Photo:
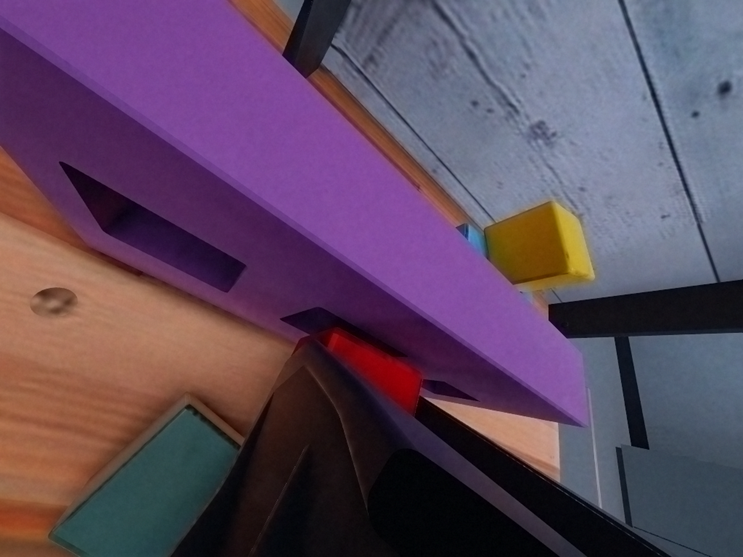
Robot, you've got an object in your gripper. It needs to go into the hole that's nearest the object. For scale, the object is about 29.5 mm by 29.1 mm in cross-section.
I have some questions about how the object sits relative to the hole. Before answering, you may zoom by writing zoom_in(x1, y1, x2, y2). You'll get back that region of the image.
zoom_in(180, 170, 490, 480)
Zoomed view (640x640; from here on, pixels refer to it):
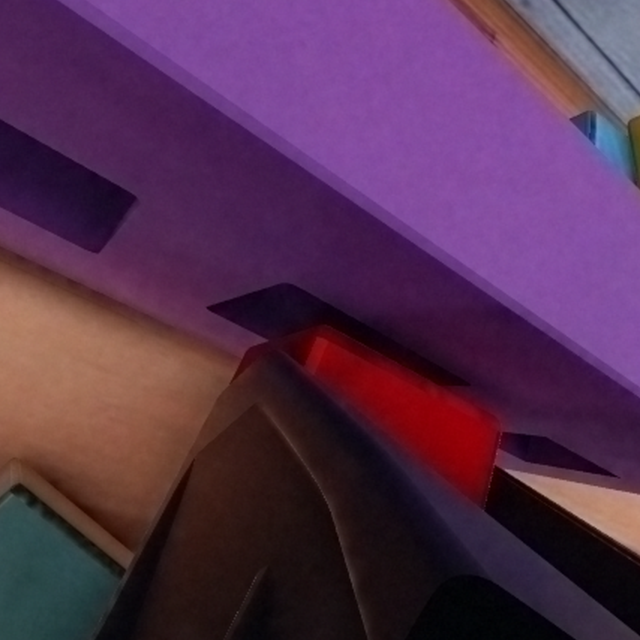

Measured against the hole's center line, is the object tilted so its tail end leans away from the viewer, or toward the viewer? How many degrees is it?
toward, 2°

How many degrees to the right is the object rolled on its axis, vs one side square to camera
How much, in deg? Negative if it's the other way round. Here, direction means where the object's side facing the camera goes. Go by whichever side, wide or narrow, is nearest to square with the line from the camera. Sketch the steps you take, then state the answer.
Across its leading end, its midline runs from [279, 332] to [443, 417]
Square to the camera, that would run from [273, 342] to [461, 414]
So it's rolled about 26° to the right
Final answer: 26

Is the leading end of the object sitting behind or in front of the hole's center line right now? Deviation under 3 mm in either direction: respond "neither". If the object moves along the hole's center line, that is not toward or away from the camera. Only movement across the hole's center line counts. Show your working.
Leading end at [366, 377], hole at [329, 344]
Gap along the axis ≈ 3.1 mm
Pushed straight in, it lands at [373, 357]
Its miss has a component of 2.9 px toward the viewer
Scale that way ≈ 1.62 px/mm
Offset = 2.9 / 1.62 = 1.8 mm
Final answer: neither

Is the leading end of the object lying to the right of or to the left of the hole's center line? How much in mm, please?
right, 6.8 mm

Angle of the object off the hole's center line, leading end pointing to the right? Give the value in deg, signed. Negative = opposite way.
1

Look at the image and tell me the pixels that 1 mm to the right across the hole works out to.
6.6

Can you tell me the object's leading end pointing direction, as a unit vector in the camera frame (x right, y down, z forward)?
[0.32, -0.81, 0.49]
